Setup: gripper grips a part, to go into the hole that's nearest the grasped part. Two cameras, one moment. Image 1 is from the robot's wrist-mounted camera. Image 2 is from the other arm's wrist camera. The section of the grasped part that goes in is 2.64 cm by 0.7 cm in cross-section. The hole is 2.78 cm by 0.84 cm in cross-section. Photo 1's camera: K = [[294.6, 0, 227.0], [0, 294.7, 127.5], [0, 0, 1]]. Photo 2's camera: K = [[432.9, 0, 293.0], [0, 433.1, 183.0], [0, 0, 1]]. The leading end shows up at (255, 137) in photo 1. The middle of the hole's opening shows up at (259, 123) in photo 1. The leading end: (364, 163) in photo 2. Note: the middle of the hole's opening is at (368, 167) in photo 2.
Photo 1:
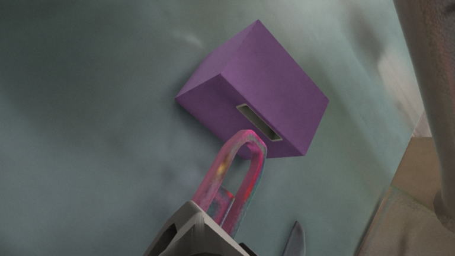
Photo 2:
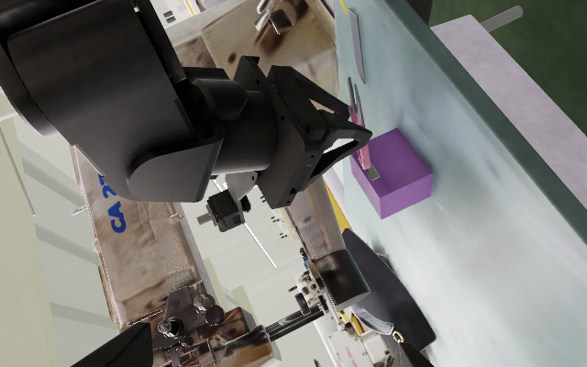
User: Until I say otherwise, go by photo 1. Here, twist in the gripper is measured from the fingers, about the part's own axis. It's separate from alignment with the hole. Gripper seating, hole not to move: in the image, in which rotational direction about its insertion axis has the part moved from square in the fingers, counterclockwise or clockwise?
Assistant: Clockwise
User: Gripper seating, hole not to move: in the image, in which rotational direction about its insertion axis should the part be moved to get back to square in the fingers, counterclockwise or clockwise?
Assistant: Counterclockwise
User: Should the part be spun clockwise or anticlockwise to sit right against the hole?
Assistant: anticlockwise
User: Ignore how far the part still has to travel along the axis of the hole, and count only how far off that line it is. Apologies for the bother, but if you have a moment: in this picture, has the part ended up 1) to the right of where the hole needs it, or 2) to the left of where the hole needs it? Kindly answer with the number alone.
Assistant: 1
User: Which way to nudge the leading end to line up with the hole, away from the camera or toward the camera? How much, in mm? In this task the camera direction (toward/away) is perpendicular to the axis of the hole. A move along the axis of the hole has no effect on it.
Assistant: away, 3 mm
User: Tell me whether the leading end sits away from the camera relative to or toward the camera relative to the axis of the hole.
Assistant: toward
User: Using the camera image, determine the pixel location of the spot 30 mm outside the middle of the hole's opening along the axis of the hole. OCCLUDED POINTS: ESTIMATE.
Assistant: (233, 170)
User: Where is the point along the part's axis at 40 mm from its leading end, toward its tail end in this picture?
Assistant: (219, 208)
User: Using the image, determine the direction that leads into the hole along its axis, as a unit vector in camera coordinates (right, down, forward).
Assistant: [0.47, -0.77, 0.43]
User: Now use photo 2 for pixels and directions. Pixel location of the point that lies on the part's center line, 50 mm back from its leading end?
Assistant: (358, 128)
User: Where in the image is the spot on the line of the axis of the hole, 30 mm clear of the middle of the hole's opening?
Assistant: (366, 148)
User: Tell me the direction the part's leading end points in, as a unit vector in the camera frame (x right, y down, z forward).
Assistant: [0.23, 0.56, 0.80]
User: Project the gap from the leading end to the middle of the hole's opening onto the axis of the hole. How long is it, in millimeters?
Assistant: 10 mm
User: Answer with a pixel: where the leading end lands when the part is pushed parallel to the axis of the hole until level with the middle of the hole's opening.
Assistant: (365, 169)
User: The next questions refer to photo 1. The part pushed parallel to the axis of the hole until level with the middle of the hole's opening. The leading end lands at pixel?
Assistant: (263, 122)
